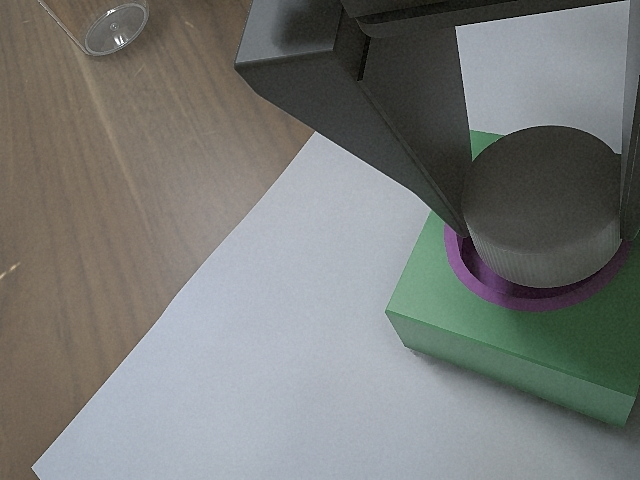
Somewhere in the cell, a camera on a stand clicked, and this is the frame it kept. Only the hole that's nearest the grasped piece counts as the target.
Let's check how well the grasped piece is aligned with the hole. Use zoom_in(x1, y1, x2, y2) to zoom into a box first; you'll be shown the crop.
zoom_in(350, 90, 640, 380)
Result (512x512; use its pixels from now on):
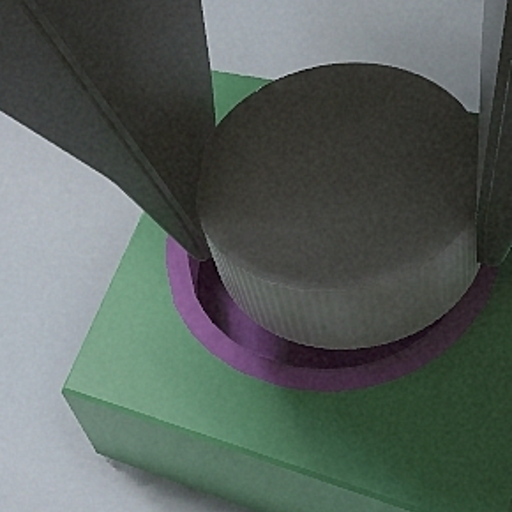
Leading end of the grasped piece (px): (349, 241)
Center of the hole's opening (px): (324, 244)
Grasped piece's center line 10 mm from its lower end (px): (343, 204)
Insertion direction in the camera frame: [0.32, 0.49, 0.81]
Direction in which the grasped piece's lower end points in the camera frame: [0.39, 0.50, 0.78]
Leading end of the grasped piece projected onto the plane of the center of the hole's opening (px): (349, 247)
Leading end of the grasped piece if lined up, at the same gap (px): (323, 238)
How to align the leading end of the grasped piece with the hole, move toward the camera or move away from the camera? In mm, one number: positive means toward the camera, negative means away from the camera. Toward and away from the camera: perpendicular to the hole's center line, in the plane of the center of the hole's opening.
-1
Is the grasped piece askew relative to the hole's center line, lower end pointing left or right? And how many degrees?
4.6 degrees right
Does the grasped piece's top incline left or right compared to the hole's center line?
Left
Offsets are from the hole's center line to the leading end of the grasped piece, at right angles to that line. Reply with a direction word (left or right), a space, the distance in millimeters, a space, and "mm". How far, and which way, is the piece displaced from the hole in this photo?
right 4 mm
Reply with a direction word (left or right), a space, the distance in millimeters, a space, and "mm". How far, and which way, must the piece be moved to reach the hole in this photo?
left 4 mm
